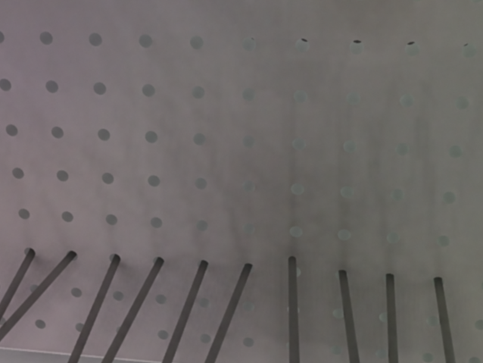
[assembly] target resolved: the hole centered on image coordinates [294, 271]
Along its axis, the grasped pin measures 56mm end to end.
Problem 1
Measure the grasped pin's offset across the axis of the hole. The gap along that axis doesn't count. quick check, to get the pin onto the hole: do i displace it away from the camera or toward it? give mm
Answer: away from the camera, 3.7 mm

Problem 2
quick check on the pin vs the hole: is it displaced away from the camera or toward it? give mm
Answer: toward the camera, 3.7 mm

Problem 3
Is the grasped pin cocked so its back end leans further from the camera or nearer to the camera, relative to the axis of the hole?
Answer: nearer

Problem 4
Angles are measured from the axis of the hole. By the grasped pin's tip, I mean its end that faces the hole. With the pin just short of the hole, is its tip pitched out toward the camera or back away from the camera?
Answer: Back away from the camera

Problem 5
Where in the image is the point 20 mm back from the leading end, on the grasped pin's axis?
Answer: (293, 310)

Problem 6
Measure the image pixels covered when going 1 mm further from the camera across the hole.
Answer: 4.0

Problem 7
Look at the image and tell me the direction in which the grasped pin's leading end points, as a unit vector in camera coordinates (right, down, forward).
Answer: [0.02, -0.32, 0.95]

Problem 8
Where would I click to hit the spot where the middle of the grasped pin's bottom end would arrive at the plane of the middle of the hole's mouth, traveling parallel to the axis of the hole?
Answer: (292, 256)
